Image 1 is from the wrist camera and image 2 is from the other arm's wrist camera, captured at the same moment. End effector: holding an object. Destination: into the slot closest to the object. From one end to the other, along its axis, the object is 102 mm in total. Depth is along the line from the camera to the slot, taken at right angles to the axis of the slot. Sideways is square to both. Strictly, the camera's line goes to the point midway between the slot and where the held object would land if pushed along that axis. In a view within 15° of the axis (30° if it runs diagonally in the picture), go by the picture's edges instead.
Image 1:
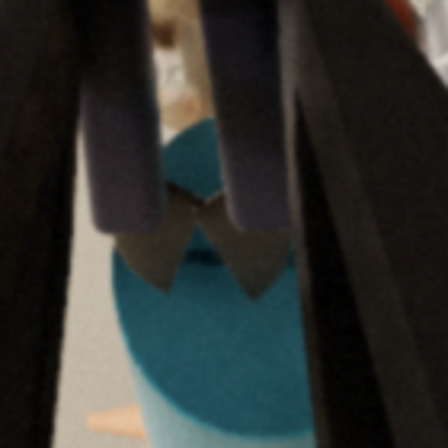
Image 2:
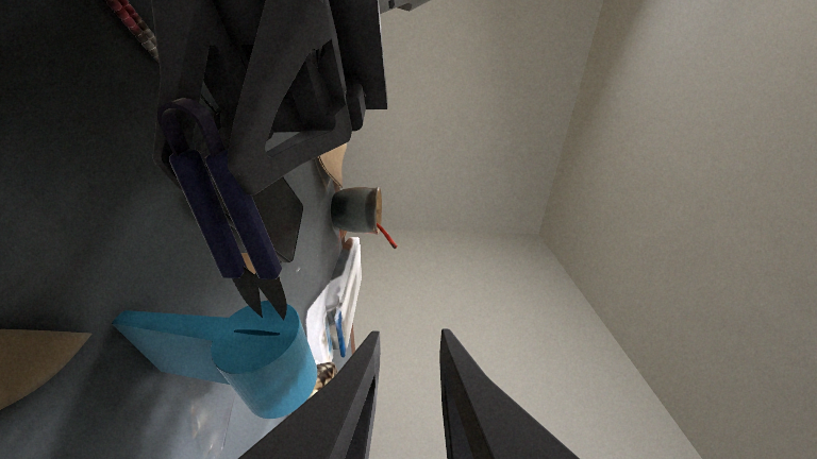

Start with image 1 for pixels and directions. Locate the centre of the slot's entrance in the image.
[257, 257]
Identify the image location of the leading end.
[209, 299]
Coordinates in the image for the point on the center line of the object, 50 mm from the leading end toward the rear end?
[189, 131]
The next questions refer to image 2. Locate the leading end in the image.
[273, 319]
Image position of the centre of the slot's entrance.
[256, 332]
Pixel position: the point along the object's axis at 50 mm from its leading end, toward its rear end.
[239, 241]
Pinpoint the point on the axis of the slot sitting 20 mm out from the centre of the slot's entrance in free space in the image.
[243, 306]
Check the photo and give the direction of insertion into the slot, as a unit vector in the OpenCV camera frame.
[-0.01, 0.79, 0.61]
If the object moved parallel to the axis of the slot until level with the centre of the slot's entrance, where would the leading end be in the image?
[274, 322]
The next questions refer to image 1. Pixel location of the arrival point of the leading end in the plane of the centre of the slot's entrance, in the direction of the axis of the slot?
[210, 307]
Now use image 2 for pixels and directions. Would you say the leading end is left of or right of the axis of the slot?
Right
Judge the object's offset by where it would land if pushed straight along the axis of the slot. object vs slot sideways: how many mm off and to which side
8.7 mm, right
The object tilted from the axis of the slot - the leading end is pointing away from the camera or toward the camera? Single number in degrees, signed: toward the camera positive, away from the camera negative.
+0.2
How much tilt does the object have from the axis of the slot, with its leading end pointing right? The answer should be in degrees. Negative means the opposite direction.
-0.4
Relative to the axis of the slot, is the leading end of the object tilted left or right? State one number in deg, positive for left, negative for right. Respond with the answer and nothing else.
+0.4
